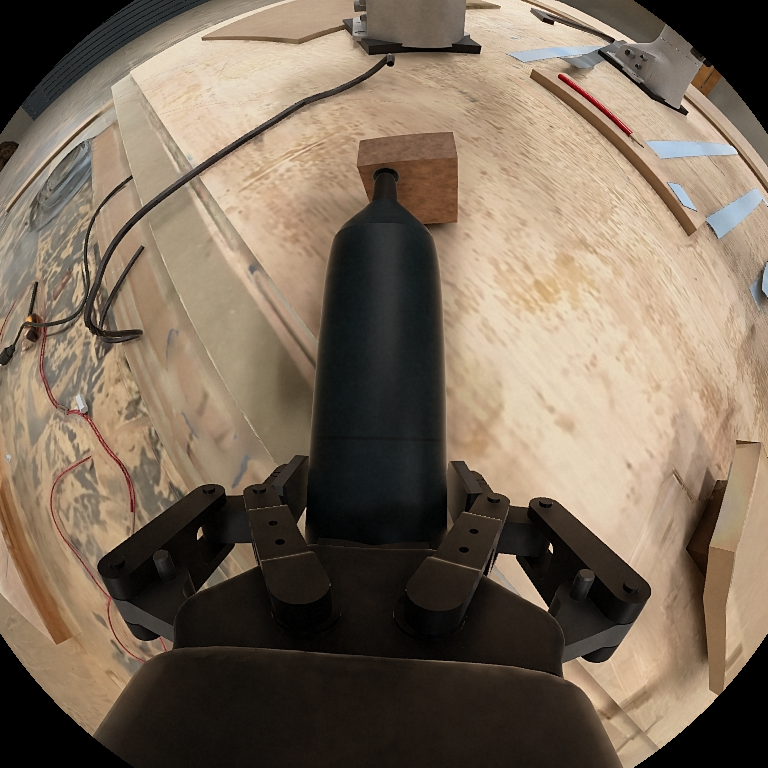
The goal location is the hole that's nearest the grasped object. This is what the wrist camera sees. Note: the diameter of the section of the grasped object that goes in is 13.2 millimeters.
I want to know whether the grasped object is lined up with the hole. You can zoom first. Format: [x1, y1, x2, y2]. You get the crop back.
[340, 150, 450, 260]
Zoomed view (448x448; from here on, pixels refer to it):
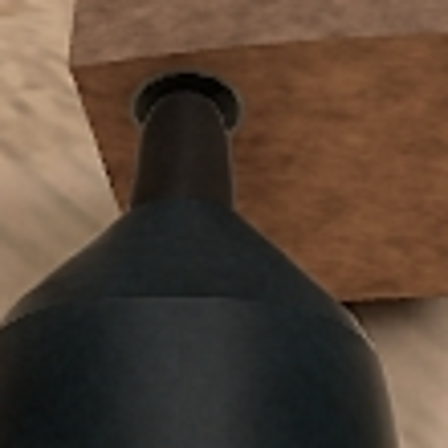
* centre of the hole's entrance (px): [187, 110]
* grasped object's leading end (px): [185, 117]
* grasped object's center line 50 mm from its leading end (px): [177, 376]
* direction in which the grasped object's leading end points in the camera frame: [0.02, -0.97, 0.24]
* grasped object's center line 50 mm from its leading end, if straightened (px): [175, 393]
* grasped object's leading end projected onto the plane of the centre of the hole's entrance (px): [185, 101]
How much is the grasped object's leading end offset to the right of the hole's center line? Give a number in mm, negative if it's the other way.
-0.3
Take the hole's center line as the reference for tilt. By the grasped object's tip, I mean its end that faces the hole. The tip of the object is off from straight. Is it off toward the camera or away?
away
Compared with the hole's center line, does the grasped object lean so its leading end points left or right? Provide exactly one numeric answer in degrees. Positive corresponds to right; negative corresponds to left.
0
